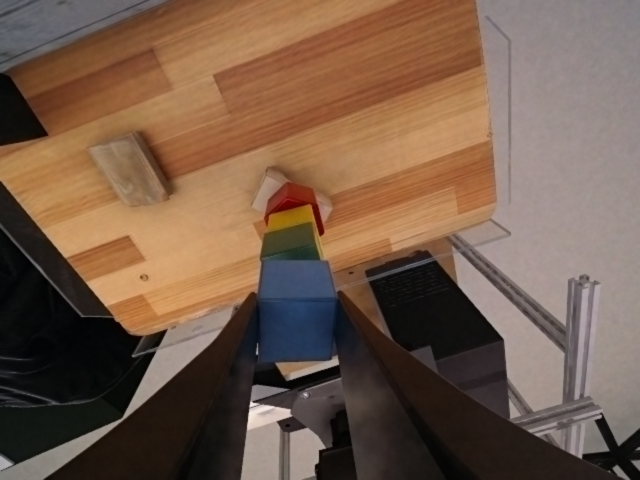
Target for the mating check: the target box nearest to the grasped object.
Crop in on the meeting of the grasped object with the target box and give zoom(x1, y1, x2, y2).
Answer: zoom(160, 180, 340, 360)
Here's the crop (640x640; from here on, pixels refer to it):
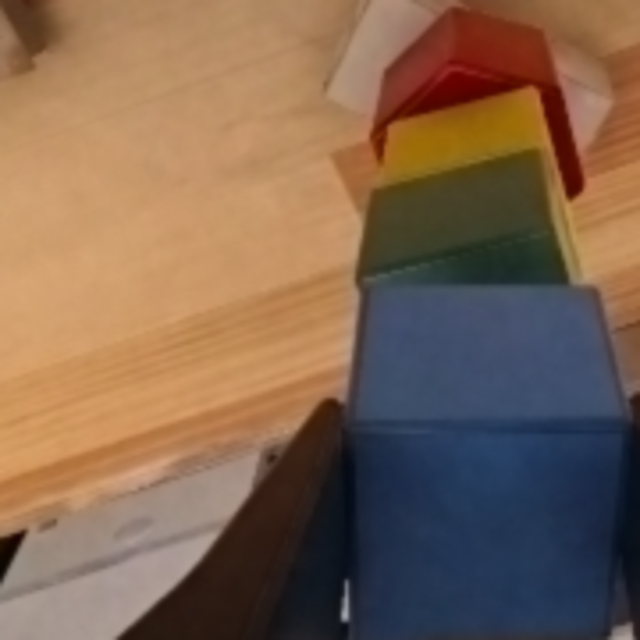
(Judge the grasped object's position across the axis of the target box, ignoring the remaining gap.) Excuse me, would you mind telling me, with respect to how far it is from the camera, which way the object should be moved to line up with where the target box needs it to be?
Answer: Farther from the camera
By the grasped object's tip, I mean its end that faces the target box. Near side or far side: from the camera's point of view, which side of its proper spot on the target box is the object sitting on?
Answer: Near side
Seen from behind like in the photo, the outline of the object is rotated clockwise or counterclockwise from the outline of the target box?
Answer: clockwise
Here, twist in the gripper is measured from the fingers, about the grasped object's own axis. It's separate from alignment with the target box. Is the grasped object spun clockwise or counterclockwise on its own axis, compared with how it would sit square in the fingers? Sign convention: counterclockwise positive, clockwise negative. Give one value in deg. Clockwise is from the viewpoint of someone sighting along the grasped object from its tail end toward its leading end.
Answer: -1
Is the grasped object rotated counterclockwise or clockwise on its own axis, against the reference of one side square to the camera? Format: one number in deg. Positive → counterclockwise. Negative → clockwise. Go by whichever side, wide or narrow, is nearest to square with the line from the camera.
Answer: -4
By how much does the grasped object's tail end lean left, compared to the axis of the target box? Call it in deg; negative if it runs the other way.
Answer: -1
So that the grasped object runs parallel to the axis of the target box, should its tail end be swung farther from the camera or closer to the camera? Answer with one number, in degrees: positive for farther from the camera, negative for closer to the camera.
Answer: -1
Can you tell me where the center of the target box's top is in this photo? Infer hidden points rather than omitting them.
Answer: x=479, y=335
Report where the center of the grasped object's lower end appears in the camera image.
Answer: x=478, y=387
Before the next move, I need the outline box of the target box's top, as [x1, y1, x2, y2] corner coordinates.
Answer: [350, 226, 598, 436]
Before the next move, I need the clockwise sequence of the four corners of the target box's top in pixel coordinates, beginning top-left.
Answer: x=350, y=276, x=554, y=226, x=598, y=390, x=410, y=436
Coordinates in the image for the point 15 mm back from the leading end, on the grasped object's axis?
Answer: x=482, y=465
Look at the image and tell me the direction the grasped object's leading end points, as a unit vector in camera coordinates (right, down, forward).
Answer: [-0.10, -0.45, 0.89]
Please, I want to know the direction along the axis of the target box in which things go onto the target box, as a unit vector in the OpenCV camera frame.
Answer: [-0.09, -0.44, 0.89]
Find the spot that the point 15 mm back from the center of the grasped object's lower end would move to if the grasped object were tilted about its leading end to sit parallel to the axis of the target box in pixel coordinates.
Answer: x=480, y=464
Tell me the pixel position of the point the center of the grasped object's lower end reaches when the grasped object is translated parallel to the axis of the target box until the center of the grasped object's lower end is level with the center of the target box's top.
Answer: x=476, y=305
